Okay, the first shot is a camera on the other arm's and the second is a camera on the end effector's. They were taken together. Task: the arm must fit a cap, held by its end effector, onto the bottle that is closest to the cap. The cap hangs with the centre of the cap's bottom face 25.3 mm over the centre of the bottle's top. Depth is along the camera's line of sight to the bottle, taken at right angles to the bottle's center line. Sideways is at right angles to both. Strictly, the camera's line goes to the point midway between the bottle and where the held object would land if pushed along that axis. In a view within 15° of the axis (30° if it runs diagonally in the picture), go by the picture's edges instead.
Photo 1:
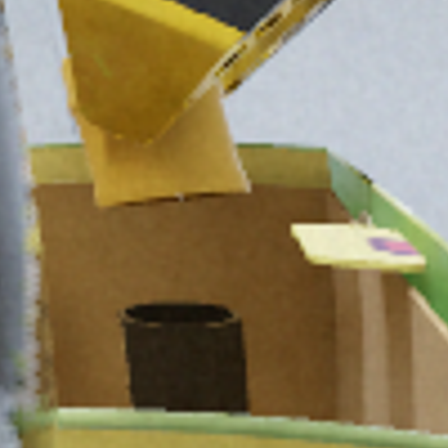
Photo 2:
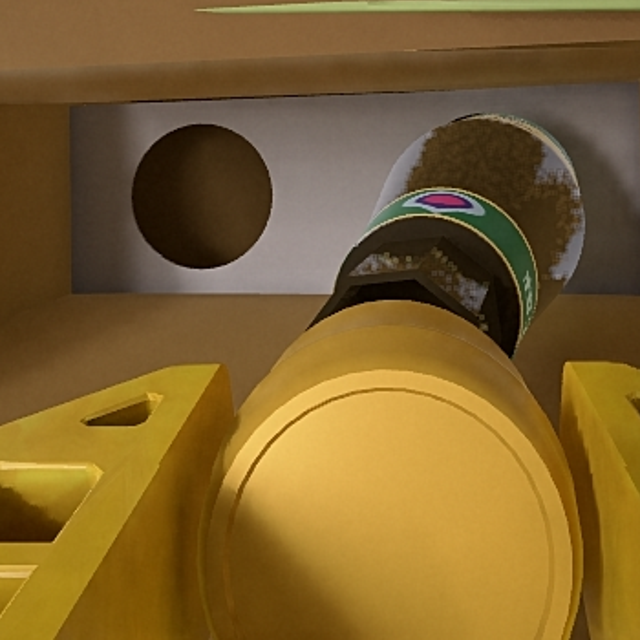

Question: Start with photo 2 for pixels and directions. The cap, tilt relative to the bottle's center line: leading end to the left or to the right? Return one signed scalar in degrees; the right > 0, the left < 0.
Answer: -5

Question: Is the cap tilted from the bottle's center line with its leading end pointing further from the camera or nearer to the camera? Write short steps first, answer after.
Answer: Leading end at [394, 446]
30 mm back along its center line: [389, 542]
If it were straight, that would be at [331, 583]
The difference has a component of 62.1 px nearer to the camera
At about 11.41 px/mm, that's 62.1 / 11.41 = 5.4 mm
Its rear end leans asin(5.4 / 30) = 10° that way, so its leading end points further from the camera
=> further

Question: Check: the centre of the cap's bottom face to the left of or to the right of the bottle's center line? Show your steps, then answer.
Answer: Leading end at [394, 446], bottle at [393, 362]
Gap along the axis ≈ 25.3 mm
Pushed straight on, it lands at [426, 378]
Its miss has a component of 36.4 px to the right
Scale that way ≈ 6.99 px/mm
Offset = 36.4 / 6.99 = 5.2 mm
=> right

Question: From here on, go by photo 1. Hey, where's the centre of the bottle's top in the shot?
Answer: [179, 313]

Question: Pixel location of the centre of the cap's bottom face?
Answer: [174, 198]

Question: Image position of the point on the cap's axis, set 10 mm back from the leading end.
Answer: [161, 154]

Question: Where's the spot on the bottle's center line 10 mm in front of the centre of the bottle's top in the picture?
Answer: [173, 269]

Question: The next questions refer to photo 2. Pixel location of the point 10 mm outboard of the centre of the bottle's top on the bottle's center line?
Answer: [380, 384]

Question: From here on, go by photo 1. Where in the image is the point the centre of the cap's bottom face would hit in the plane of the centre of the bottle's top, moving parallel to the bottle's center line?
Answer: [188, 309]

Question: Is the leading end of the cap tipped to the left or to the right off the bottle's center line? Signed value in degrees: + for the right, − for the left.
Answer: +6

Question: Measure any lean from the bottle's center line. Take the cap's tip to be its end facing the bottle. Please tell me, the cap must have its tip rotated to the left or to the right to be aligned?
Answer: To the left.
